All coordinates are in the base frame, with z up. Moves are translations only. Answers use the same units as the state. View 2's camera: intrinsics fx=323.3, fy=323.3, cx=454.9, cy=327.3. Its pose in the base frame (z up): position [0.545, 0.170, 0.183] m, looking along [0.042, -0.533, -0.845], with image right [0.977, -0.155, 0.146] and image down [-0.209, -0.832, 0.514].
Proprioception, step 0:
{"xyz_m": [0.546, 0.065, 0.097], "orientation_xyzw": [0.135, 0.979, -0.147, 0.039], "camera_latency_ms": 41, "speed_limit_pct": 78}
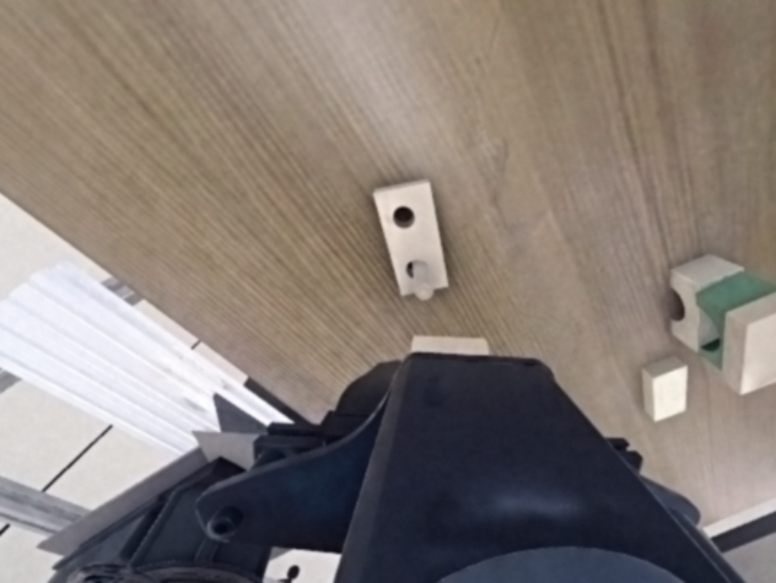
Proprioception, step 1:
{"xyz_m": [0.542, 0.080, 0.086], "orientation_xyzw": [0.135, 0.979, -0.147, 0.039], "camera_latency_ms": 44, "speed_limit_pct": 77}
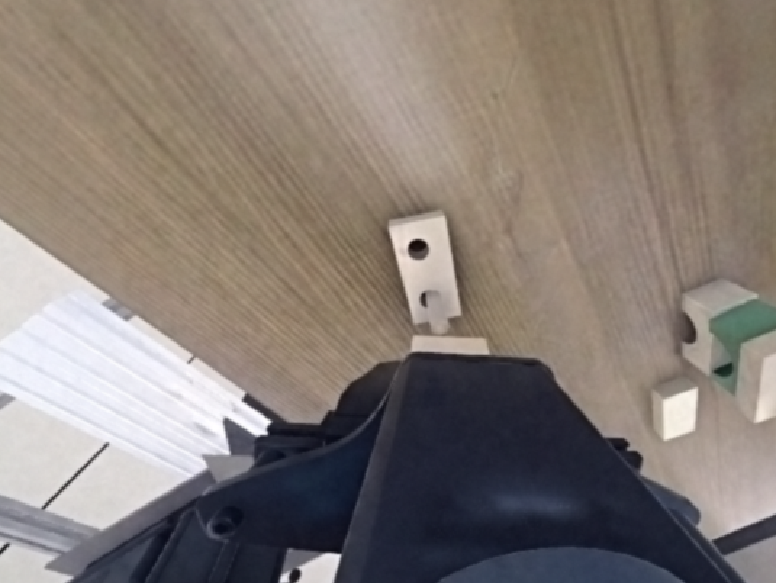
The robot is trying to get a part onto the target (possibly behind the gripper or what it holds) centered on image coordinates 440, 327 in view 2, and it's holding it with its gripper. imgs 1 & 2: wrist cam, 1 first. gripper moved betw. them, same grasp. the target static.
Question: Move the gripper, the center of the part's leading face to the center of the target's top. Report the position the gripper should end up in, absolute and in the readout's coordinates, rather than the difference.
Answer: [0.542, 0.083, 0.058]
